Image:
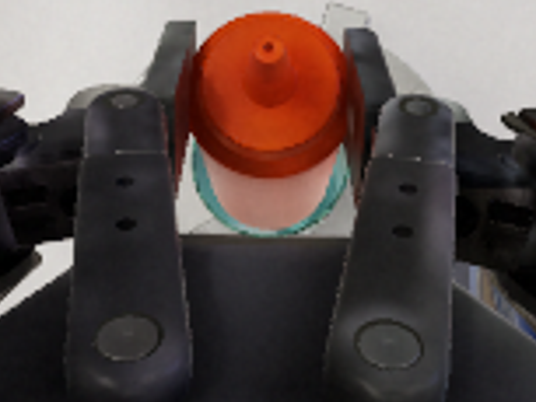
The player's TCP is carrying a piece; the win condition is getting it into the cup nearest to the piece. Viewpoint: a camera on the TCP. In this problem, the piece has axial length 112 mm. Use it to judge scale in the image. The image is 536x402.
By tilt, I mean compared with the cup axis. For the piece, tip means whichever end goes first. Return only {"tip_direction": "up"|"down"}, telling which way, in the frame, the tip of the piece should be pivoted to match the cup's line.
{"tip_direction": "up"}
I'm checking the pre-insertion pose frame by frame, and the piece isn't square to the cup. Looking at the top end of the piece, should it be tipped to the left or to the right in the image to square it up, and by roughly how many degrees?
To the left, about 6°
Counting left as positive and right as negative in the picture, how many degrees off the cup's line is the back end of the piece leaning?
-6°
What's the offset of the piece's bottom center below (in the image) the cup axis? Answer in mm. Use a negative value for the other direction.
4.8
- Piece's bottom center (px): (269, 169)
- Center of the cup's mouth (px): (270, 155)
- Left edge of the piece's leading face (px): (210, 169)
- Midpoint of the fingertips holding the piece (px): (269, 68)
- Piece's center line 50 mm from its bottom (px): (269, 131)
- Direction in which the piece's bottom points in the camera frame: [-0.01, 0.37, 0.93]
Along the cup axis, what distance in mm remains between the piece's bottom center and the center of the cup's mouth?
Hard to tell from nearly end-on: roughly 0 to 24 mm. A side view would settle it.
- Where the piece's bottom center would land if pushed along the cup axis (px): (271, 171)
